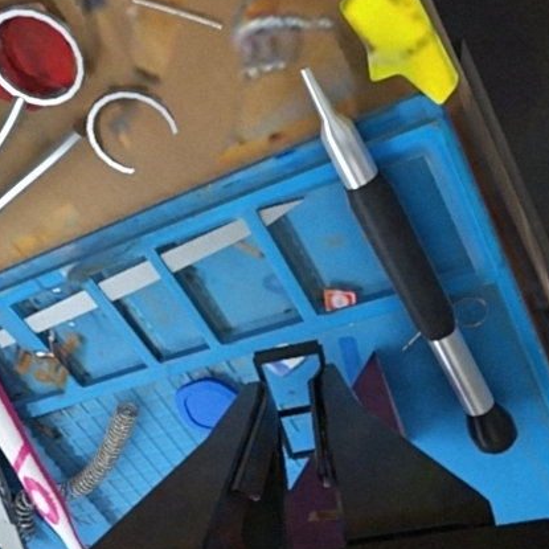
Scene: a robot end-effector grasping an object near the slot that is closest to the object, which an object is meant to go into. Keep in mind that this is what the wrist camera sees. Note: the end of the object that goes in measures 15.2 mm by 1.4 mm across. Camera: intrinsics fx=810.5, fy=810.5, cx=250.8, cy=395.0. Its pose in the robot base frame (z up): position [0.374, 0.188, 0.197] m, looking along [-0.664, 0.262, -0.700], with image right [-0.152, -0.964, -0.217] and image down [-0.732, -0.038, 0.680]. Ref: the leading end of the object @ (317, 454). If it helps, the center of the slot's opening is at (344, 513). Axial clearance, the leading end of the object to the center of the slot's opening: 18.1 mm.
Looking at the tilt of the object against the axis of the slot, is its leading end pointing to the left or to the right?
Left
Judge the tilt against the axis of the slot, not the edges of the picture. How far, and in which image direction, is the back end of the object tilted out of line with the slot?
7° to the right
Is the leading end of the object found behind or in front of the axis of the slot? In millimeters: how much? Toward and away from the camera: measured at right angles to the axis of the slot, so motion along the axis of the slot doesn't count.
4.5 mm behind
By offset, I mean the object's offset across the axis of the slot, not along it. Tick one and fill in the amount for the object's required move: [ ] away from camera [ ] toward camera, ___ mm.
Toward camera, 4.5 mm
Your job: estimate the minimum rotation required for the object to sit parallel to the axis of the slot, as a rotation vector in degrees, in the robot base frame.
[1, -3, 7]
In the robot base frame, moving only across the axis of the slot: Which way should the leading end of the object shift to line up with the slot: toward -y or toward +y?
-y
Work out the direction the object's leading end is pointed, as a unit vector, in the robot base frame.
[-0.99, -0.12, 0.05]
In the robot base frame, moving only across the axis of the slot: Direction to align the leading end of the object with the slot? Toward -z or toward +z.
+z
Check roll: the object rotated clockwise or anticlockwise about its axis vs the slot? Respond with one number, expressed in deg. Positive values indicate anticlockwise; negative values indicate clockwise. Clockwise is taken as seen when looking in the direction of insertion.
12
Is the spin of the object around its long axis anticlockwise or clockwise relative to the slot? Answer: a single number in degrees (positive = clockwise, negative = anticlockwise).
-12
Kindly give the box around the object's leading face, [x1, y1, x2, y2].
[289, 447, 345, 461]
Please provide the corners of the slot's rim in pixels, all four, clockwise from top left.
(315, 512), (376, 507), (375, 515), (313, 520)
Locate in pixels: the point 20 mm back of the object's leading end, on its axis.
(299, 391)
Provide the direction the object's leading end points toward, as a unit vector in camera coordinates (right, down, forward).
[0.25, 0.76, 0.59]
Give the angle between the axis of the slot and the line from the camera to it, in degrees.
44
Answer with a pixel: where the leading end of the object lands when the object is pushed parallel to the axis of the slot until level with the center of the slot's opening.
(340, 502)
